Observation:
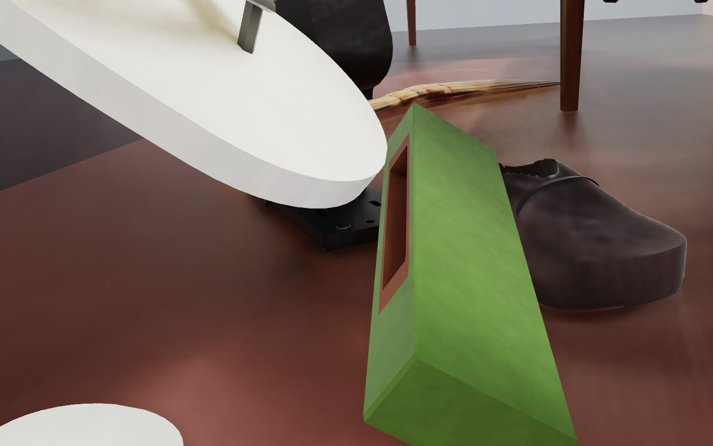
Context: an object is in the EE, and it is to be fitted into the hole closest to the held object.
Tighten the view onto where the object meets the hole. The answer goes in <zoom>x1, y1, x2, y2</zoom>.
<zoom>70, 0, 480, 410</zoom>
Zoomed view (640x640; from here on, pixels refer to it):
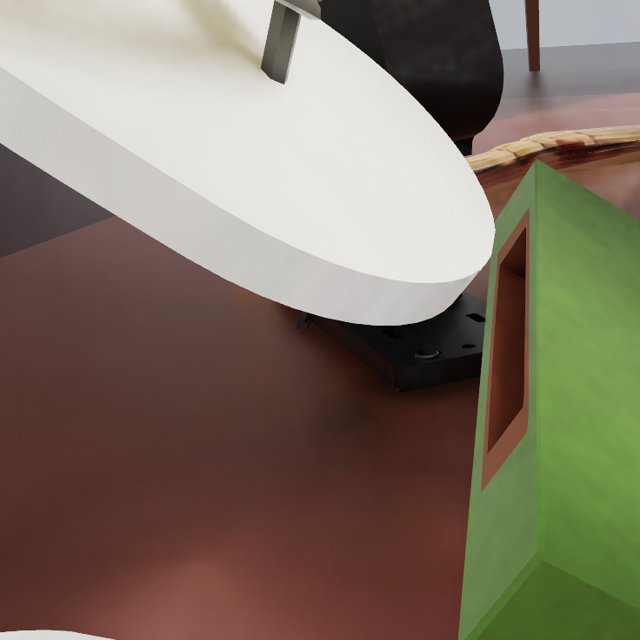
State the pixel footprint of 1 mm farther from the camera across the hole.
1.1
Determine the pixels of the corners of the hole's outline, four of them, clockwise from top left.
[526, 225], [523, 405], [486, 456], [498, 266]
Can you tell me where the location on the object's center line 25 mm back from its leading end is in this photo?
[379, 194]
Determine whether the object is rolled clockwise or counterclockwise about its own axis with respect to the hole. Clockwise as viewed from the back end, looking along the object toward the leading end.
Clockwise
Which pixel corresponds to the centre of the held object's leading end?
[479, 259]
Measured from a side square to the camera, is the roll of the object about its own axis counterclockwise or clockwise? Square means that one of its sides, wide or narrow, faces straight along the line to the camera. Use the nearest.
Clockwise
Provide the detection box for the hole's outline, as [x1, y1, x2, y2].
[486, 225, 526, 456]
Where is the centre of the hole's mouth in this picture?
[509, 323]
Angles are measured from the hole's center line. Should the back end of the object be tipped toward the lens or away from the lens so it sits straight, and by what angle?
Away from the lens, 3°
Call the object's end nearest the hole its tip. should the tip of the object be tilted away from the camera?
no
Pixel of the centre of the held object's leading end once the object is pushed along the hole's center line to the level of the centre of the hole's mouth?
[524, 285]
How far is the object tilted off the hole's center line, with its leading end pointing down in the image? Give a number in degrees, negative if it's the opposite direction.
3
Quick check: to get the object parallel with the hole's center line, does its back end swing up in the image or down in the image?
Down
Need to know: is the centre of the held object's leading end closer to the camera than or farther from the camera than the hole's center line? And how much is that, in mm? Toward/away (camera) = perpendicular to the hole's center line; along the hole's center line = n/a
4.8 mm farther
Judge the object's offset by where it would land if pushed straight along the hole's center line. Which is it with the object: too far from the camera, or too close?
Too far from the camera, 4.8 mm.
